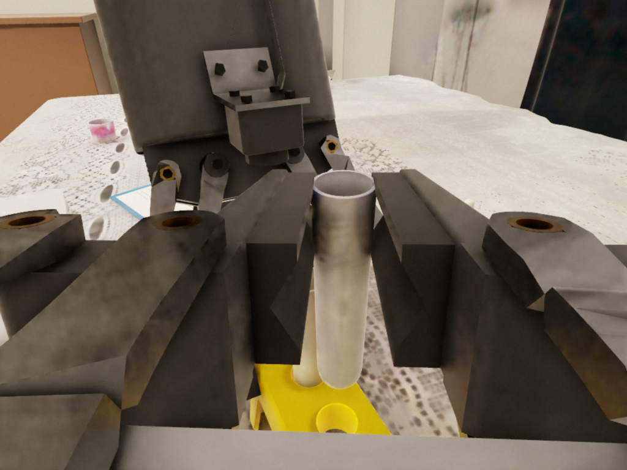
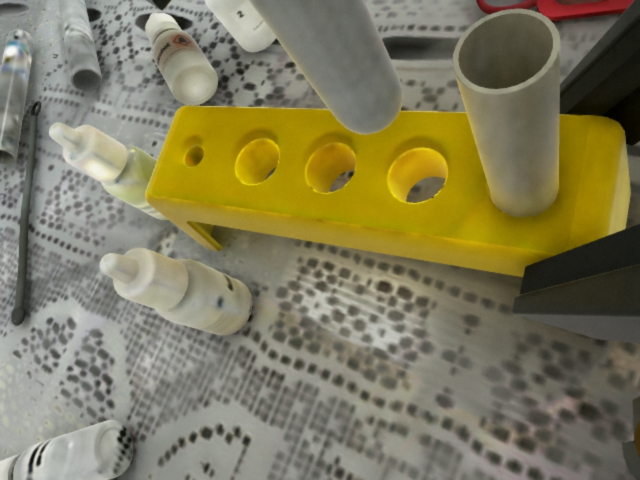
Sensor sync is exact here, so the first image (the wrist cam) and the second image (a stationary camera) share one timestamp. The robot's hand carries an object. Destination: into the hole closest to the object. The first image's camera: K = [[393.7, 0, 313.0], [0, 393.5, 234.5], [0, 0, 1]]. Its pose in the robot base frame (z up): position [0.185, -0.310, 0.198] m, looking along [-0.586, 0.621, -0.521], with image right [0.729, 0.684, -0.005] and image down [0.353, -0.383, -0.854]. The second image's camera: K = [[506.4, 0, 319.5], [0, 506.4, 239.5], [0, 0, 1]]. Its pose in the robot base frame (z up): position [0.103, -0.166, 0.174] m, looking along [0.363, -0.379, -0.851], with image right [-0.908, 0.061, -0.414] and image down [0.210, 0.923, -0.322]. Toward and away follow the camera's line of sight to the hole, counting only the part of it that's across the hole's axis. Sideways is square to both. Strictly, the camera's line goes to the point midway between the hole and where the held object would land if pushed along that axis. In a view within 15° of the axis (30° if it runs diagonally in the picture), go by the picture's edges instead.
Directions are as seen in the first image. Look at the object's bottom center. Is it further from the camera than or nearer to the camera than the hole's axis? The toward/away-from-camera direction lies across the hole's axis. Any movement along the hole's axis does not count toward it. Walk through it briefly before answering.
The first image: bottom at [339, 375], hole at [336, 421]
The second image: bottom at [374, 112], hole at [416, 175]
Let g be the gap along the axis, d the offset away from the first image's camera, and s the offset to the right in the first image
s ≈ 0.2 mm
In the first image it looks 14.9 mm out along the axis: 0.55 g + 0.84 d = 14.9
In the second image it looks 17.1 mm out along the axis: 0.5 g - 0.82 d - 0.29 s = 17.1
Solving: g = 30.6 mm, d = -2.3 mm
Answer: nearer
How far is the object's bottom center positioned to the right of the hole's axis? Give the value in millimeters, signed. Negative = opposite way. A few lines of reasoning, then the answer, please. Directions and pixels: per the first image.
Bottom at [339, 375], hole at [336, 421]
Gap along the axis ≈ 30.5 mm
Pushed straight in, it lands at [337, 426]
Its miss has a component of 0.4 px to the right
Scale that way ≈ 2.5 px/mm
Offset = 0.4 / 2.5 = 0.2 mm
Answer: 0.2
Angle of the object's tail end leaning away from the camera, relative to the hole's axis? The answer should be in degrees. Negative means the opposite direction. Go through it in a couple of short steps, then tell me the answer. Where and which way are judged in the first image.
Bottom at [339, 375]
50 mm back along its center line: [342, 264]
If it were straight, that would be at [344, 262]
The difference has a component of 2.3 px nearer to the camera
At about 1.99 px/mm, that's 2.3 / 1.99 = 1.2 mm
Its tail end leans asin(1.2 / 50) = 1° that way, so its bottom points further from the camera
Answer: -1
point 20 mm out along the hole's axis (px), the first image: [338, 389]
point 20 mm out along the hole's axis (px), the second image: [395, 139]
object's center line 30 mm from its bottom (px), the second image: [318, 16]
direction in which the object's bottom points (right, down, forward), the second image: [0.42, 0.35, 0.84]
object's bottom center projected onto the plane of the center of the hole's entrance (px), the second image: [410, 171]
